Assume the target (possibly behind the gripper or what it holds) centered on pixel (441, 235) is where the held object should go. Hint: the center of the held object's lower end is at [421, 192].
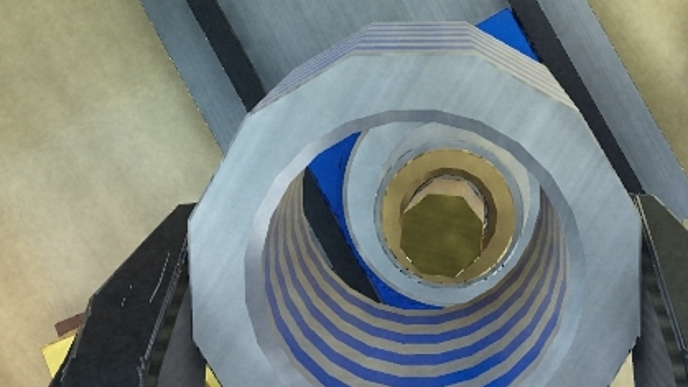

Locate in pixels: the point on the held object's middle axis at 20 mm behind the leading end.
[418, 225]

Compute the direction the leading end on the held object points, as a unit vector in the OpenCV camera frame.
[0.00, -0.09, 1.00]

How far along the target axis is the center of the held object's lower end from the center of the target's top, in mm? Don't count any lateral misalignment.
Can't tell exactly from nearly end-on: roughly 0 to 17 mm. A side view would help.

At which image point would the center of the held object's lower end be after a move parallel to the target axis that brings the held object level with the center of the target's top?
[423, 189]

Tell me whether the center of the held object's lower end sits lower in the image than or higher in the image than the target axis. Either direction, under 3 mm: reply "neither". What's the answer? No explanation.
higher

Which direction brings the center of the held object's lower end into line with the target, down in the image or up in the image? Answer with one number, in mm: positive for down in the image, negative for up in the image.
+6.5

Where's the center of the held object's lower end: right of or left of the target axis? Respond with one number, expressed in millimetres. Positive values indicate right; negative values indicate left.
-2.6

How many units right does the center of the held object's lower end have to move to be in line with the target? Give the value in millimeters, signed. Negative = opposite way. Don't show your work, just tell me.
+2.6

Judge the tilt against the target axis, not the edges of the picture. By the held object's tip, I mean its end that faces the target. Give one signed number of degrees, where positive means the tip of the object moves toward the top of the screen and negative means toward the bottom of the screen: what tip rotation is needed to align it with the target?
-7.2

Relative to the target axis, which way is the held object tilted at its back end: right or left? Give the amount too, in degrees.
1.8° right

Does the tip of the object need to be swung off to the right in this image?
Yes.

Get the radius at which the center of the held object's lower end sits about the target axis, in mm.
7.0
